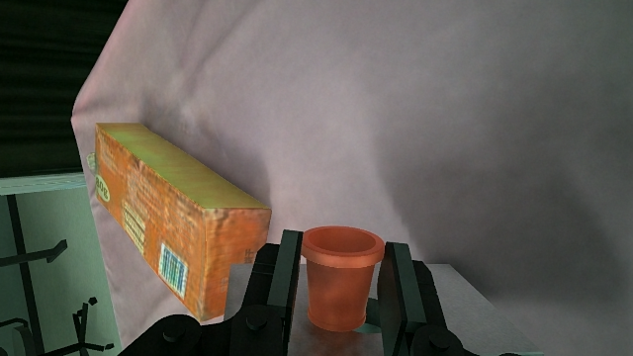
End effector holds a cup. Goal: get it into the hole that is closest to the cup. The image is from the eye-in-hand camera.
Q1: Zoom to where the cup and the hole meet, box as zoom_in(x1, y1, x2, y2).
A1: zoom_in(220, 96, 480, 356)
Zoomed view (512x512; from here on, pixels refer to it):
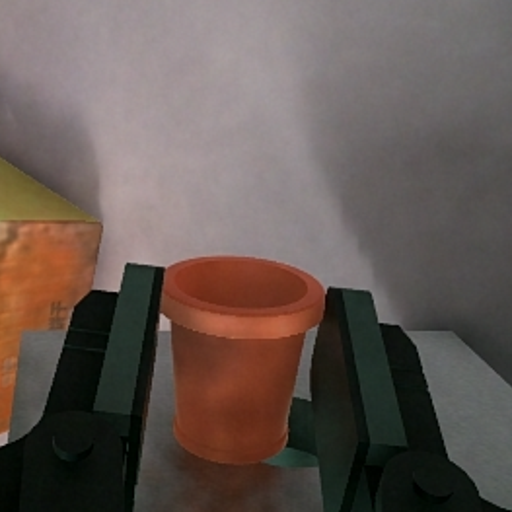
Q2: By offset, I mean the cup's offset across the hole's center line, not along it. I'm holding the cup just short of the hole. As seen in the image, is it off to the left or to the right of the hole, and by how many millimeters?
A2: To the left, 10.0 mm
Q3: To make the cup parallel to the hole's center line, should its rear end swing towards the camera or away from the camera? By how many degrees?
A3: Away, 1°
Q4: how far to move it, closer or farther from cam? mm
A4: farther, 7.6 mm
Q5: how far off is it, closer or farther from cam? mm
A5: closer, 7.6 mm
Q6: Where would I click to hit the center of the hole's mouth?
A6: (284, 428)
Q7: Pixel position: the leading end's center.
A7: (230, 433)
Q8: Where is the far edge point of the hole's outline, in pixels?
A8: (285, 395)
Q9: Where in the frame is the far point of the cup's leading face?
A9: (234, 405)
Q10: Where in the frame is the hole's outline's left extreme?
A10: (214, 420)
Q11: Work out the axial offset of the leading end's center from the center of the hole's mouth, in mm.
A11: 1.9 mm
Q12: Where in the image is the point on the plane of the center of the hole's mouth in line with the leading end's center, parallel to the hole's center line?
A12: (229, 442)
